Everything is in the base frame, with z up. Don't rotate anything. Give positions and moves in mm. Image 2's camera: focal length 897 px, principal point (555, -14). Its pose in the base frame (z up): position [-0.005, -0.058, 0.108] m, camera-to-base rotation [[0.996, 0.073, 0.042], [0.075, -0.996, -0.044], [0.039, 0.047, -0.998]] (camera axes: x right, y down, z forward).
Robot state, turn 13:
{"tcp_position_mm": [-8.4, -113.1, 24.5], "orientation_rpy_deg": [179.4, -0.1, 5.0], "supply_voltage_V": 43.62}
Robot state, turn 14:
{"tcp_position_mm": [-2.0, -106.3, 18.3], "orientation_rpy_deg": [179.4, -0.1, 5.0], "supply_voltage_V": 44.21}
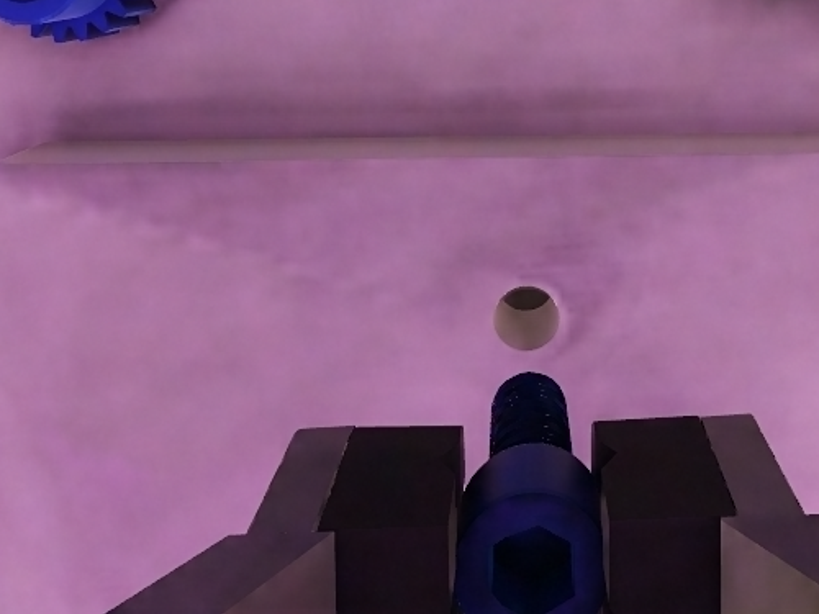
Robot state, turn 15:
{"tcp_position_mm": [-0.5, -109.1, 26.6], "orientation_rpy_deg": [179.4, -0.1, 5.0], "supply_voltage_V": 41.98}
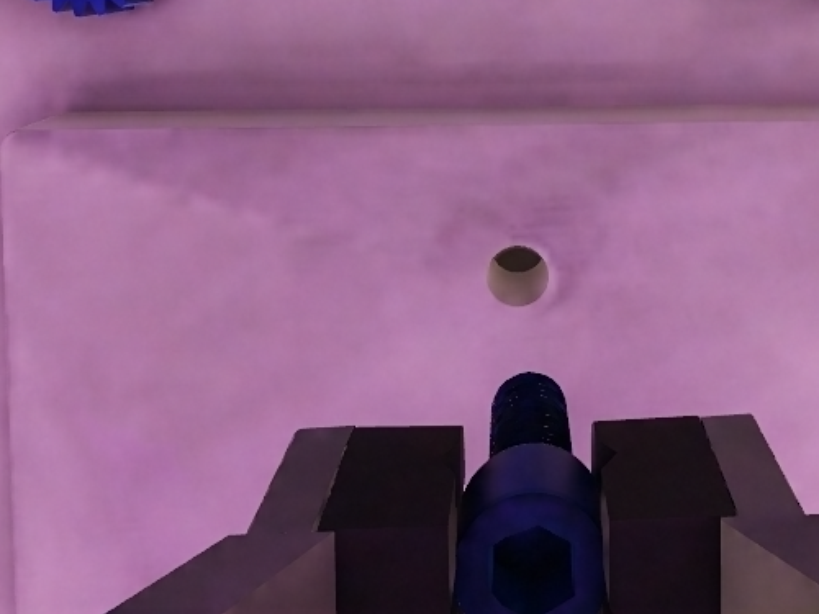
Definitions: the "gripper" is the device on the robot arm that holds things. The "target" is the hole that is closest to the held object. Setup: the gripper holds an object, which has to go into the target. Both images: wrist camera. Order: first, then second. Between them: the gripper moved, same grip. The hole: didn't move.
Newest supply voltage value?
41.98 V

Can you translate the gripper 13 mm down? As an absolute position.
[-0.5, -109.1, 13.6]
